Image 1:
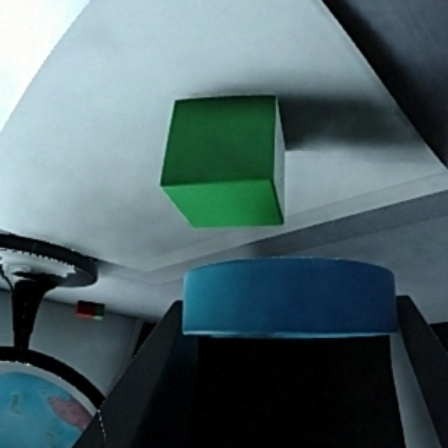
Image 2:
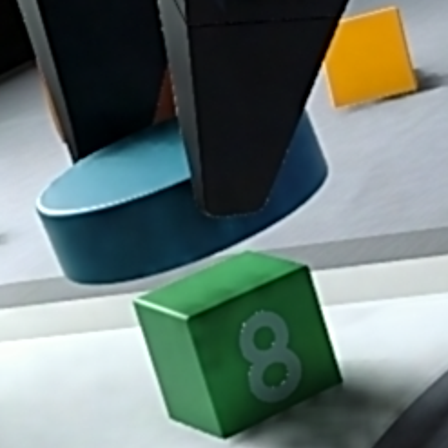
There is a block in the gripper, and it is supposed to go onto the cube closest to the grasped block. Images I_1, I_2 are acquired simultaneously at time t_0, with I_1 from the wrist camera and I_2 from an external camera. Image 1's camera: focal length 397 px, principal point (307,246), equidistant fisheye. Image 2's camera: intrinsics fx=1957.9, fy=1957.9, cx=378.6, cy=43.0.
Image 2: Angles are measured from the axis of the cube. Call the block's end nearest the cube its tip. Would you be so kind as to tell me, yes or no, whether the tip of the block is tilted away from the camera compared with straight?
Yes
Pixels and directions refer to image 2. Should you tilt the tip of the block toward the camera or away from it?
toward
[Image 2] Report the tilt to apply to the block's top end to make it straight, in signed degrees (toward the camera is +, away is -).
-2°
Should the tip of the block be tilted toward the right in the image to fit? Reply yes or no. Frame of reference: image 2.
no
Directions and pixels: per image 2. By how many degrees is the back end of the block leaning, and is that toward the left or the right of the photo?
4°, toward the left.
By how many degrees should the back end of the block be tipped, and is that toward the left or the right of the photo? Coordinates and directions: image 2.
4°, toward the right.
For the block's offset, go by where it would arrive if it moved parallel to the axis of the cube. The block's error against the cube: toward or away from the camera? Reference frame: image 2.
Toward
